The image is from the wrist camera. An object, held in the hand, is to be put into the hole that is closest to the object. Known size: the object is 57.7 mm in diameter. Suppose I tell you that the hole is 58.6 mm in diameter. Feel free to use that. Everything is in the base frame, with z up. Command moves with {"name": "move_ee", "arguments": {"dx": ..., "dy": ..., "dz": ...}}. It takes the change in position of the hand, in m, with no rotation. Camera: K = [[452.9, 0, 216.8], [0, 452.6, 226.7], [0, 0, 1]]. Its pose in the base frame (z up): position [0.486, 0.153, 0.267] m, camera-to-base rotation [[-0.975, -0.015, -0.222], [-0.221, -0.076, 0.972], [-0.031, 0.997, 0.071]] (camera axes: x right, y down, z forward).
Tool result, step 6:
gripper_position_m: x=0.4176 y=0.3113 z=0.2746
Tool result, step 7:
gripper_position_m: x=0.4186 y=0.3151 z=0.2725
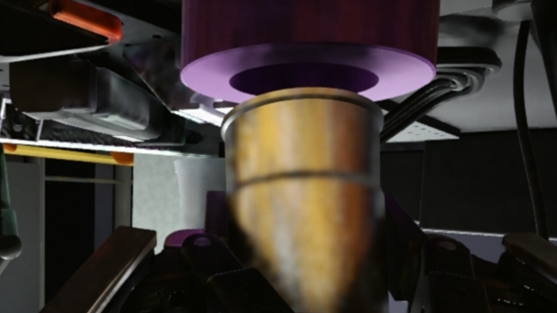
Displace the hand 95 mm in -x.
{"name": "move_ee", "arguments": {"dx": -0.0950, "dy": 0.0000, "dz": 0.0000}}
